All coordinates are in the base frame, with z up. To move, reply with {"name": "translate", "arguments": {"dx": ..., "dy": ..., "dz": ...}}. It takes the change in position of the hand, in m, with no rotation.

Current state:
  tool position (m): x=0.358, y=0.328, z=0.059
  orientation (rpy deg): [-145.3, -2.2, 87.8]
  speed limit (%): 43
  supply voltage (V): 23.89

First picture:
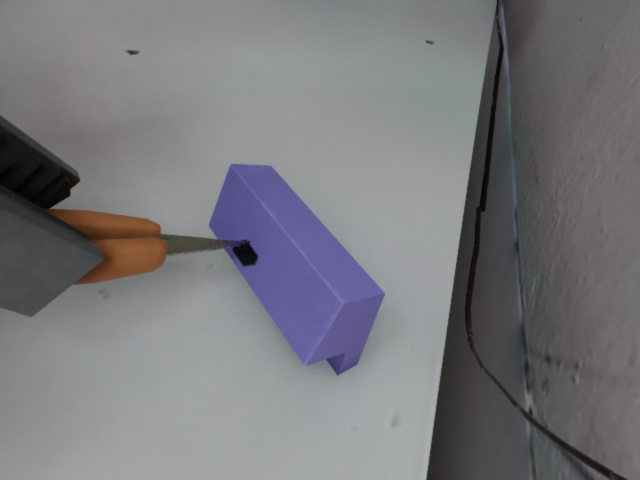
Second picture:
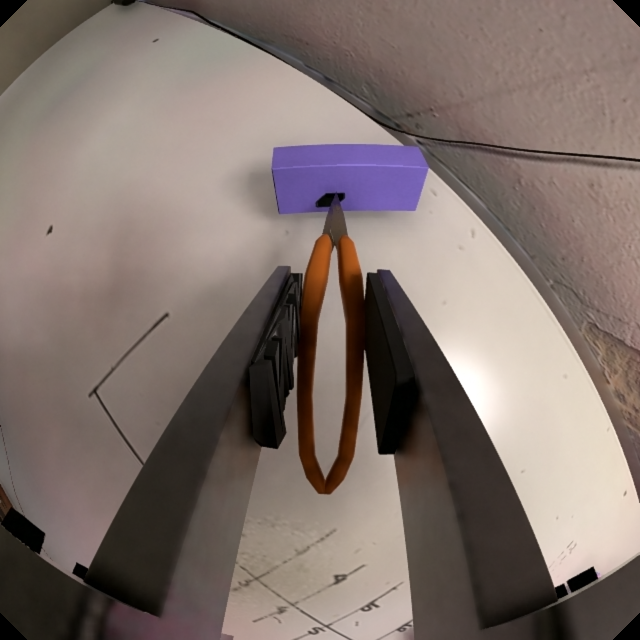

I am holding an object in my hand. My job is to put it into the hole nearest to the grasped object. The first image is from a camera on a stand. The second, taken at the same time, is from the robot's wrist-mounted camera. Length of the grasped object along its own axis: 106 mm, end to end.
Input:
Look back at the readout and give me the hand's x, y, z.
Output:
x=0.358, y=0.328, z=0.059

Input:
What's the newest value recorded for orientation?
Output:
[-145.3, -2.2, 87.8]
